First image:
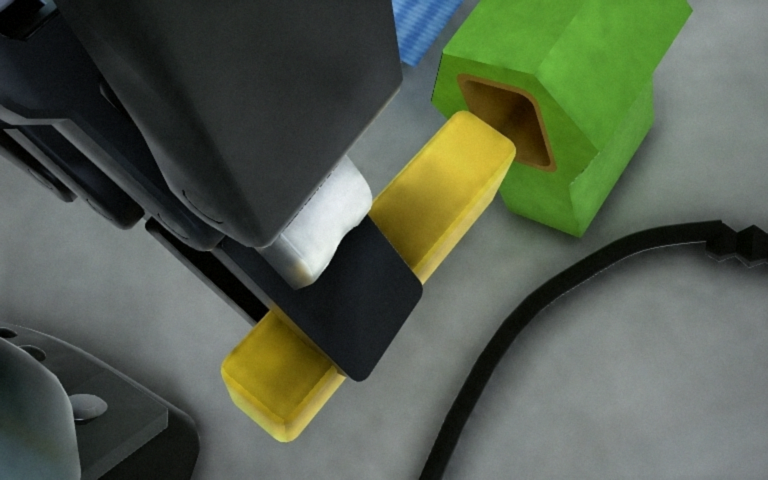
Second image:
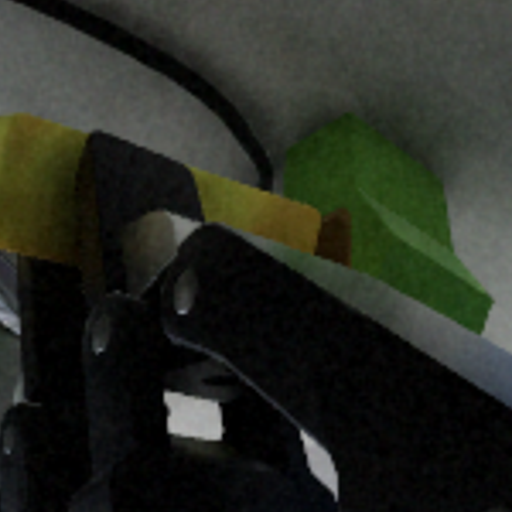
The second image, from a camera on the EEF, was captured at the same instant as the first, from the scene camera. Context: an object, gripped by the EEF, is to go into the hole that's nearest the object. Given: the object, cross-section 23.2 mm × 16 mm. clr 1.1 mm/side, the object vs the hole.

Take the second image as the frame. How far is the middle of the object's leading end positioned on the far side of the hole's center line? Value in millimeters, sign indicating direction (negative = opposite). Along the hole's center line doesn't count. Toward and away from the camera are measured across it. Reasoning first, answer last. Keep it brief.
The second image: leading end at (293, 257), hole at (317, 271)
The first image: leading end at (480, 151), hole at (507, 124)
Let g be the gap along the axis, d the offset away from the second image's camera, and s the offset downward in the second image
s ≈ -0.1 mm
In the second image it looks 6.1 mm out along the axis: 0.76 g + 0.64 d = 6.1
In the first image it looks -1.5 mm across the axis (right is positive): 0.99 d + 0.11 s = -1.5
Solving: g = 9.3 mm, d = -1.5 mm
Answer: -1.5
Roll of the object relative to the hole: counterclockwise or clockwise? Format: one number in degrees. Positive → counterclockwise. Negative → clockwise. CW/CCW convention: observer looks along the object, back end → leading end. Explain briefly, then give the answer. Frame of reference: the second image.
Across its leading end, its midline runs from (283, 306) to (303, 209)
Matched to the hole, that would run from (299, 304) to (287, 213)
So it's rolled about 27° clockwise
Answer: -27
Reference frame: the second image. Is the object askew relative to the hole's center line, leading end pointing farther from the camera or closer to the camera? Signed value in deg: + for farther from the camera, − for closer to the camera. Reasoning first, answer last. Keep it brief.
If it were straight, the object would be seen about 52° from end-on
It's seen about 47° from end-on
Its back end leans 52 - 47 = 5° closer to the camera, so its leading end points farther from the camera
Answer: 5
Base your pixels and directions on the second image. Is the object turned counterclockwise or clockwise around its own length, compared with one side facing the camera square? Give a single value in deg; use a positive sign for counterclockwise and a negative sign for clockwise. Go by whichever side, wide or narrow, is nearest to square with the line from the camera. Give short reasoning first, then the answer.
Across its leading end, its midline runs from (283, 306) to (303, 209)
Square to the camera, that would run from (280, 305) to (306, 210)
So it's rolled about 4° counterclockwise
Answer: 4
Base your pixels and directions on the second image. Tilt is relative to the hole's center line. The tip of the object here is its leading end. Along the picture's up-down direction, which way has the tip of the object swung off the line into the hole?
Upward
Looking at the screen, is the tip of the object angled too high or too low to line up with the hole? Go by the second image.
Too high
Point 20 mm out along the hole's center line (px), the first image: (460, 192)
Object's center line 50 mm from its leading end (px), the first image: (338, 313)
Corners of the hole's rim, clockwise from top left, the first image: (459, 77), (531, 95), (552, 169), (488, 148)
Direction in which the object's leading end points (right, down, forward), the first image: [0.61, -0.68, 0.41]
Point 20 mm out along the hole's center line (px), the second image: (255, 237)
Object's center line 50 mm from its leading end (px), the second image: (102, 207)
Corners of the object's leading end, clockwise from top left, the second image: (281, 207), (327, 211), (306, 311), (261, 301)
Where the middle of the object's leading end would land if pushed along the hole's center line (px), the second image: (321, 272)
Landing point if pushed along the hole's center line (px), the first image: (502, 121)
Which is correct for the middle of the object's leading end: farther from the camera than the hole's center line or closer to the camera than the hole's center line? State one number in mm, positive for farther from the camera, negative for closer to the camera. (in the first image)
0.0
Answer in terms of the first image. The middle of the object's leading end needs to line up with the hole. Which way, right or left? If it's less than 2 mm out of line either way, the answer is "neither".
neither
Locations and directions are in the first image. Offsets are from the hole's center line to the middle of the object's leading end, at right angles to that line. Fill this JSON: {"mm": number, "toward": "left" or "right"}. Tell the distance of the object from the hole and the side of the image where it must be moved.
{"mm": 1.5, "toward": "right"}
